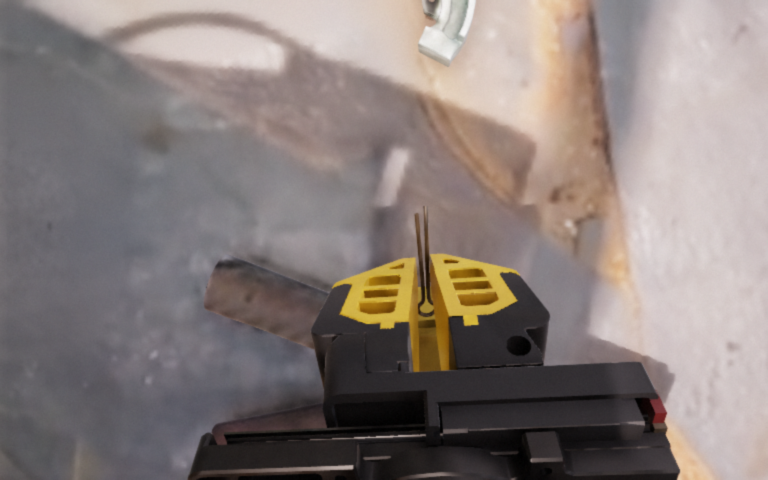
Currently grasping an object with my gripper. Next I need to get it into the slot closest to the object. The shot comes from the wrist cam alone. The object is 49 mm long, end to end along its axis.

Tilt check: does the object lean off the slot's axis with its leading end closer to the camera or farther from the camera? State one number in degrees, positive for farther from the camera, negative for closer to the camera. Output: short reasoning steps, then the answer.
If it were straight, the object would be seen about 58° from end-on
It's seen about 49° from end-on
Its tail end leans 58 - 49 = 9° closer to the camera, so its leading end points farther from the camera
So: 9
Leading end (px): (427, 316)
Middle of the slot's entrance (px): (432, 323)
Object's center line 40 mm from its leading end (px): (421, 229)
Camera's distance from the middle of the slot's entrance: 21.9 cm
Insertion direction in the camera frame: [0.08, 0.91, 0.40]
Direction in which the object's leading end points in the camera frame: [0.09, 0.84, 0.54]
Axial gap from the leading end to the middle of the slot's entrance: 3.0 mm
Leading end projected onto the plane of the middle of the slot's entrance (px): (427, 323)
